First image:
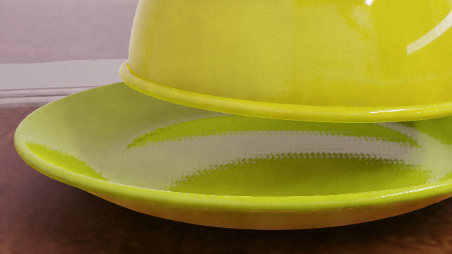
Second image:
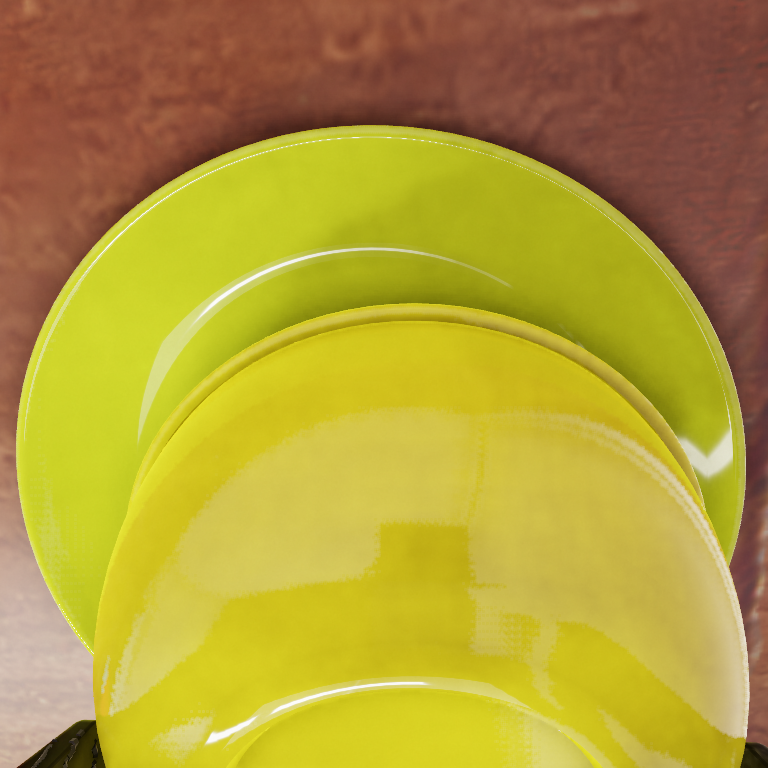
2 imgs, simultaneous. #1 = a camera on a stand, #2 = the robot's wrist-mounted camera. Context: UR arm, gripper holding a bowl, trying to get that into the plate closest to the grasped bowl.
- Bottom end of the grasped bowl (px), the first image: (298, 79)
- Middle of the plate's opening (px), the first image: (270, 108)
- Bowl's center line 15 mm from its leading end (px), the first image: (301, 33)
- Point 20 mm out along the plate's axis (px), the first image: (269, 46)
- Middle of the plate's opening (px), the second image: (371, 519)
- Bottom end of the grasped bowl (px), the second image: (410, 581)
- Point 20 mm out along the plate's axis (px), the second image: (364, 576)
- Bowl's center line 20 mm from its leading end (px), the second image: (412, 660)
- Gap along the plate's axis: 8 mm
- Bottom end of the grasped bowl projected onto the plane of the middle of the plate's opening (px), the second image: (410, 559)
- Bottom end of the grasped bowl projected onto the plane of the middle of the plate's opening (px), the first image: (298, 102)
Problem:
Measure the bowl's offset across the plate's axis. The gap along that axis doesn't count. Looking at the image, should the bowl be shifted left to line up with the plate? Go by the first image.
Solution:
Yes
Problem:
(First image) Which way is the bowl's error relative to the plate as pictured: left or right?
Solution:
Right
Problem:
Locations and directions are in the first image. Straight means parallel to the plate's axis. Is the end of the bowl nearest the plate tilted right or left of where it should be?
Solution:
left
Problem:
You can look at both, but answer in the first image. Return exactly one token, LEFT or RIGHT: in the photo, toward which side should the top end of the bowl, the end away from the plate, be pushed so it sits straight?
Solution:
LEFT
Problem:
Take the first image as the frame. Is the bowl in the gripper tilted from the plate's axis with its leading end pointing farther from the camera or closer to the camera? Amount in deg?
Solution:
0.6 degrees closer
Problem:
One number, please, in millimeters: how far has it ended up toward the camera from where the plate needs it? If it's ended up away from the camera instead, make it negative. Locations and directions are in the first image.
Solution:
-9 mm
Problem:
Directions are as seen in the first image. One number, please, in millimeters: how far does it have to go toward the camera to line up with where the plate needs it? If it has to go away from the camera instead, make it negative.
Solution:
+9 mm
